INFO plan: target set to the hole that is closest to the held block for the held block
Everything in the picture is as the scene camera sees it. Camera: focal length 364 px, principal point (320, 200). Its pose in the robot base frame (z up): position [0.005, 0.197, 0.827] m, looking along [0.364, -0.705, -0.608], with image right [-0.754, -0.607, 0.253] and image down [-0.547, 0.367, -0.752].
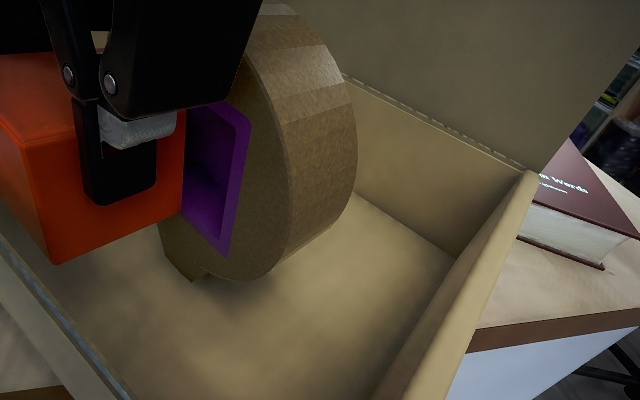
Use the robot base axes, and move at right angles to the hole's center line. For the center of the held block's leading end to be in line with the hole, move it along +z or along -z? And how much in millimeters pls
+z, 2.0 mm

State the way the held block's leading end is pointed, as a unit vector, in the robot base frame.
[0.00, -1.00, 0.01]

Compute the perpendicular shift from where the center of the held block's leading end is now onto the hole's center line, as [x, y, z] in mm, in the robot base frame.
[-21.9, 0.0, 2.0]

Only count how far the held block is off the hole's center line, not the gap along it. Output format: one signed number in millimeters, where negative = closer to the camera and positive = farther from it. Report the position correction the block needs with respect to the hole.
-18.5

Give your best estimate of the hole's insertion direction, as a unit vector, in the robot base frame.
[0.00, -1.00, 0.00]

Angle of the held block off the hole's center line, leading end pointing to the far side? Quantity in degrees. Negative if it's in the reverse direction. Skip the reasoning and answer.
0

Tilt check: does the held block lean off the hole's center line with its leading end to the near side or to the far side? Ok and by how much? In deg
0°

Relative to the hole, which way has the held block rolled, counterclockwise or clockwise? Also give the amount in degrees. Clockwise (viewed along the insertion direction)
clockwise, 1°

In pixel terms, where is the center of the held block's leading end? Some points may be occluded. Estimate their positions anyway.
(147, 133)

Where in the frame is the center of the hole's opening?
(182, 154)

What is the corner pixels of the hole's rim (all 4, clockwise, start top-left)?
(140, 57), (236, 128), (219, 242), (144, 172)

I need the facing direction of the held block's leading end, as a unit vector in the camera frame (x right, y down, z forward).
[0.61, -0.37, 0.70]

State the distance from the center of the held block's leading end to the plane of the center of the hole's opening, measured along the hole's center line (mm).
1.3 mm

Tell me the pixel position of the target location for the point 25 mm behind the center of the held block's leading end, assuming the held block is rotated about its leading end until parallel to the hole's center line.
(85, 149)

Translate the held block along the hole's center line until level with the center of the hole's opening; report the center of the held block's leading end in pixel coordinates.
(150, 132)
